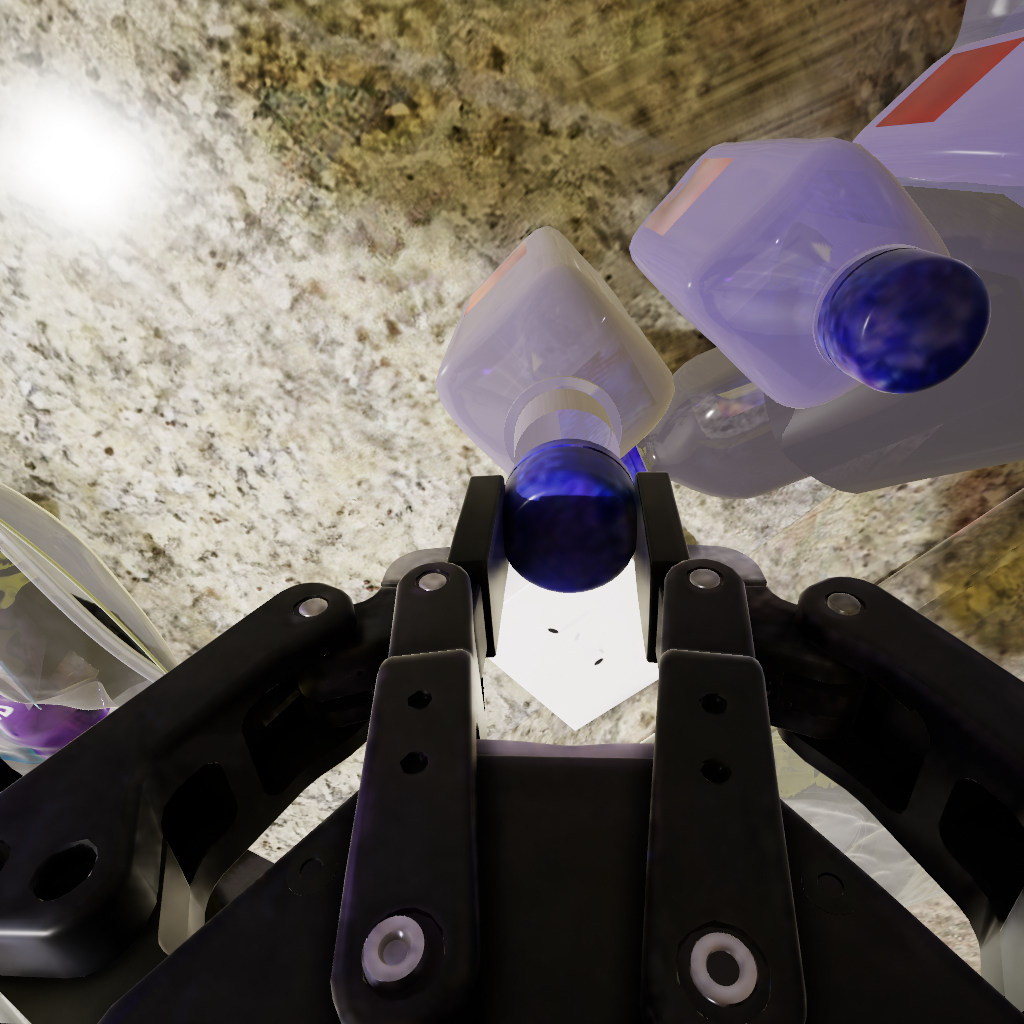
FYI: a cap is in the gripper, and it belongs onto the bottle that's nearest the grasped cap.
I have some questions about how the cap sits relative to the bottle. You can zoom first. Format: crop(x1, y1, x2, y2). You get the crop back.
crop(440, 360, 700, 620)
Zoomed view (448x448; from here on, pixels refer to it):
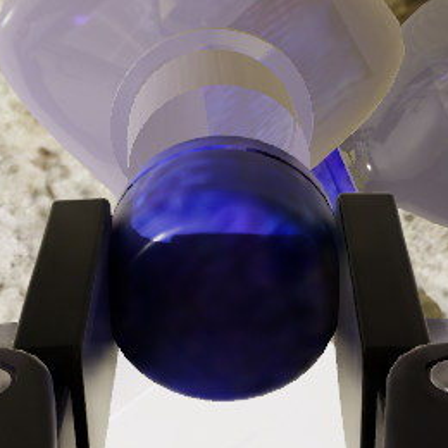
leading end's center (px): x=222, y=238
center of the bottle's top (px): x=219, y=171
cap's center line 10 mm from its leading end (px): x=221, y=275
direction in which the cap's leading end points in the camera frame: [0.09, -0.50, 0.86]
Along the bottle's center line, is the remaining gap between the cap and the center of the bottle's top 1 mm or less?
no
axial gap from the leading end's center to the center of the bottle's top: 10.8 mm
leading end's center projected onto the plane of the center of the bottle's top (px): x=216, y=203
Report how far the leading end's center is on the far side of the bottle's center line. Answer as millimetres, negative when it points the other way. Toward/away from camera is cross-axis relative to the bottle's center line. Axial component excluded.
4.9
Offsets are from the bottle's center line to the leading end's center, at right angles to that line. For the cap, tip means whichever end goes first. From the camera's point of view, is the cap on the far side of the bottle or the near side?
The far side
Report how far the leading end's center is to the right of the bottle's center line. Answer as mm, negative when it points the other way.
-1.1
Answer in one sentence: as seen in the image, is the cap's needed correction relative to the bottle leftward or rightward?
Its needed correction is rightward.
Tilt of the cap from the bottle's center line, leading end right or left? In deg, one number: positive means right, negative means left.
5
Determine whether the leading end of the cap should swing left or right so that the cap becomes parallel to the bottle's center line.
left
